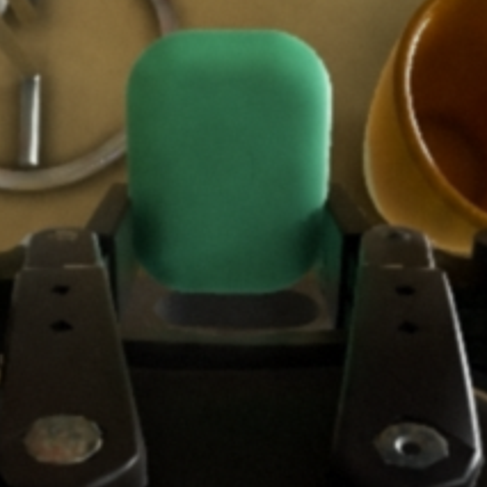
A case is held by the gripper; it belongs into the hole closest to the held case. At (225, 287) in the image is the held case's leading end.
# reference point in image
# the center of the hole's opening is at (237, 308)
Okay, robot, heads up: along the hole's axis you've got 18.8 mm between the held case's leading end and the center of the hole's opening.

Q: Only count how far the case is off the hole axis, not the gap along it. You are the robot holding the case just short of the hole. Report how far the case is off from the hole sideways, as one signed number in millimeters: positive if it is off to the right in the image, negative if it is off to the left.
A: -3.2 mm
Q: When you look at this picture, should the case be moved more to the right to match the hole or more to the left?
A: right
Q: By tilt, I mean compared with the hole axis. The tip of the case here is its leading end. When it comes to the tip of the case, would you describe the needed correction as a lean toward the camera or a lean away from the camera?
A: Toward
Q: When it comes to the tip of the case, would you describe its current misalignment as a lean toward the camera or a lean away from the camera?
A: Away
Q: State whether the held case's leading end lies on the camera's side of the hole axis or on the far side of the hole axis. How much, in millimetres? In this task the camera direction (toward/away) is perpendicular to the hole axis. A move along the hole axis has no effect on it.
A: Camera's side, 25.7 mm
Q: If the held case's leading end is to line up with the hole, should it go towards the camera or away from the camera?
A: Away
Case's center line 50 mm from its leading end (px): (228, 78)
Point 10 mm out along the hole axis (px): (238, 277)
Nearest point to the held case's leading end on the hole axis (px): (239, 249)
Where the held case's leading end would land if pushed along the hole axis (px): (223, 353)
